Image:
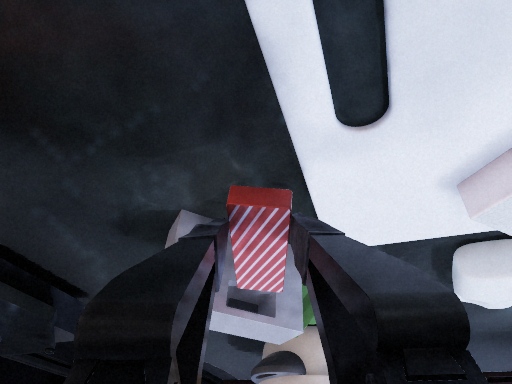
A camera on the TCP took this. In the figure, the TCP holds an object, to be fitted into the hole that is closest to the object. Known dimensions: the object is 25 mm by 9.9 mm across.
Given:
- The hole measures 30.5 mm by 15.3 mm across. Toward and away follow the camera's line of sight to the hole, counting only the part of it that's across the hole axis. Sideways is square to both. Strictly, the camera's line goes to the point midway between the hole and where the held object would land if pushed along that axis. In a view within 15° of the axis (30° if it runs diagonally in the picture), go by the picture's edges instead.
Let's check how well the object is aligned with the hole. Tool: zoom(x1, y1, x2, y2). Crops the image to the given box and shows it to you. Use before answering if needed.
zoom(212, 84, 512, 384)
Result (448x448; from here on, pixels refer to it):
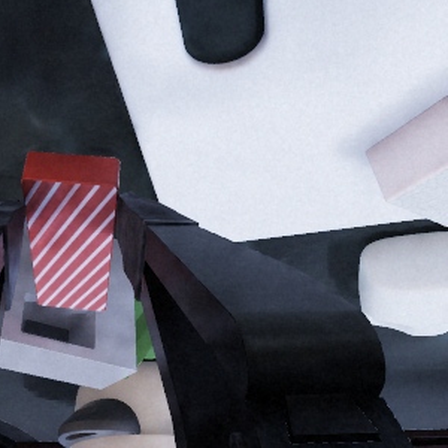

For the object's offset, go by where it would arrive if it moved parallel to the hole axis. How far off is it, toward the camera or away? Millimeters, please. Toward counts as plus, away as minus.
-4 mm

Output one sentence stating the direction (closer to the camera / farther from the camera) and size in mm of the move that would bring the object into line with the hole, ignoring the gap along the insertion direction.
Move it 4 mm closer to the camera.

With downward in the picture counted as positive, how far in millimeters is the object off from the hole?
-4 mm

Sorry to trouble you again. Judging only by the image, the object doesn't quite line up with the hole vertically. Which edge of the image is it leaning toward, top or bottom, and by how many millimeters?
Top, 4 mm

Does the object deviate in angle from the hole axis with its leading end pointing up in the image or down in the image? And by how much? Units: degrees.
Down, 19°

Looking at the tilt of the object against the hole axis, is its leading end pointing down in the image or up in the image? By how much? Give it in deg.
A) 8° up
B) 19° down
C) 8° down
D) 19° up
B

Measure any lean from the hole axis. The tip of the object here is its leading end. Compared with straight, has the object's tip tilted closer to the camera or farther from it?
Farther from the camera.

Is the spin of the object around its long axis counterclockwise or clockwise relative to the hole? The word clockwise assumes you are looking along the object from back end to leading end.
Clockwise

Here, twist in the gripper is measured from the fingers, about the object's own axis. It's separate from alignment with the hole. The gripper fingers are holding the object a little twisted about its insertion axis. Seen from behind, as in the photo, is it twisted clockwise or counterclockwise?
Clockwise

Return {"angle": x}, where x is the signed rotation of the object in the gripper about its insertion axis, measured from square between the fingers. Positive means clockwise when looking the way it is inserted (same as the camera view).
{"angle": 7}
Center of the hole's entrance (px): (59, 320)
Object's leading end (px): (72, 296)
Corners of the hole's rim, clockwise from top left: (25, 292), (95, 311), (94, 349), (20, 331)
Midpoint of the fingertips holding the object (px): (70, 203)
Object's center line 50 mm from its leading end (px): (71, 222)
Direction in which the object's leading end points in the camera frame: [0.02, 0.64, 0.77]
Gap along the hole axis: 10 mm
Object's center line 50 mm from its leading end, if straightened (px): (148, 235)
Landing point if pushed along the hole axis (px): (60, 306)
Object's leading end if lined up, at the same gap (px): (72, 311)
